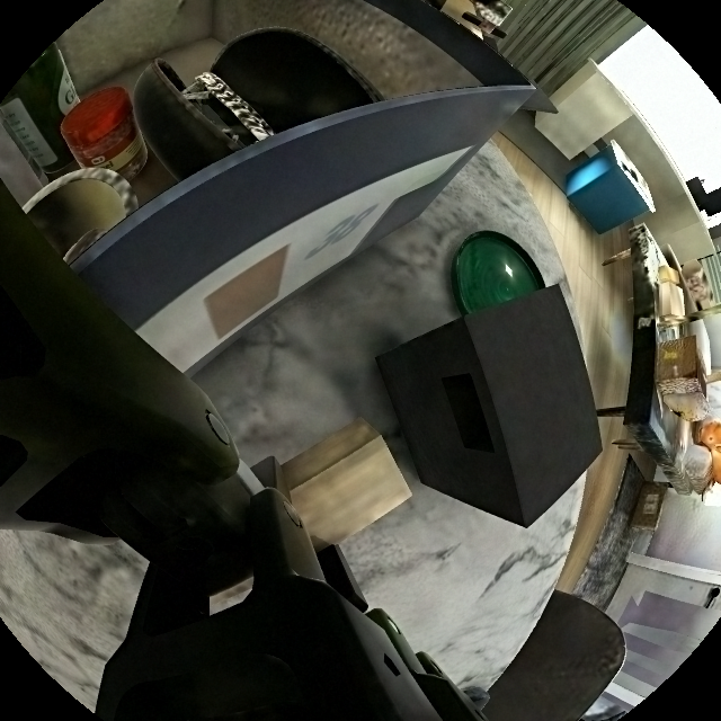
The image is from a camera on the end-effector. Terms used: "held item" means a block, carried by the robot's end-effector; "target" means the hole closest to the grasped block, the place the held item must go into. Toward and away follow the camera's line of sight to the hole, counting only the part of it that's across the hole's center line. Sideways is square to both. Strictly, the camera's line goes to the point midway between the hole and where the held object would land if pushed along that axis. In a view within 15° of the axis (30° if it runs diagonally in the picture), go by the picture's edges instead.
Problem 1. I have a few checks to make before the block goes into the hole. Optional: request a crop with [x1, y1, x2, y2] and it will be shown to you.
[190, 300, 550, 660]
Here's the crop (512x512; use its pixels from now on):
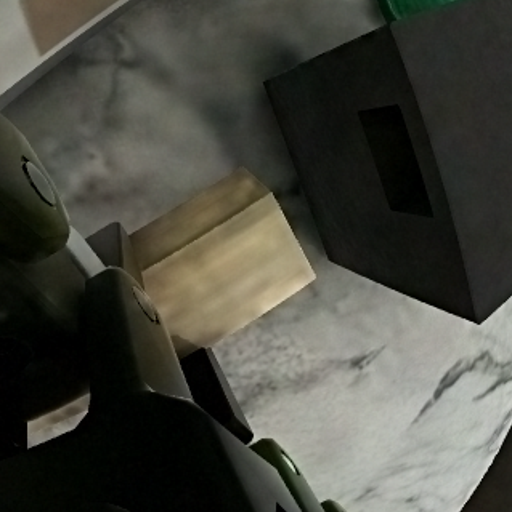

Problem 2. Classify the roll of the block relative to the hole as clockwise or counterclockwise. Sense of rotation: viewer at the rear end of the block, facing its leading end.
Clockwise

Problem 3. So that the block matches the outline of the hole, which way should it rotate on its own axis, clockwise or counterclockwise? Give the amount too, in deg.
18° counterclockwise

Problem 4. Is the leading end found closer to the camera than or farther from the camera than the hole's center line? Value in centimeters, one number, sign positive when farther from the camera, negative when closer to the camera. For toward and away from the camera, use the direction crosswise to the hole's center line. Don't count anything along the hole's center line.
-0.17

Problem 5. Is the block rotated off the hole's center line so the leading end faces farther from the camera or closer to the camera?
Closer

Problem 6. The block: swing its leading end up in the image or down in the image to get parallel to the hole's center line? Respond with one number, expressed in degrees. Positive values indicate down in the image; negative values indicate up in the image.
+8

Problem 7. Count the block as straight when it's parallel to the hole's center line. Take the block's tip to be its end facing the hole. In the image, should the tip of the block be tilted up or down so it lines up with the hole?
down

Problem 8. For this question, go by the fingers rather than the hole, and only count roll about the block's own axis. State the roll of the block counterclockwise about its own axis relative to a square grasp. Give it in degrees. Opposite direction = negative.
-11
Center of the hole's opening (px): (394, 162)
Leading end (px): (280, 223)
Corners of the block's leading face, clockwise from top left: (242, 164), (272, 191), (317, 278), (286, 246)
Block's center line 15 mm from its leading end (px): (219, 262)
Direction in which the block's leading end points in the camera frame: [0.84, -0.49, 0.24]
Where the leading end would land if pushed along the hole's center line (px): (398, 161)
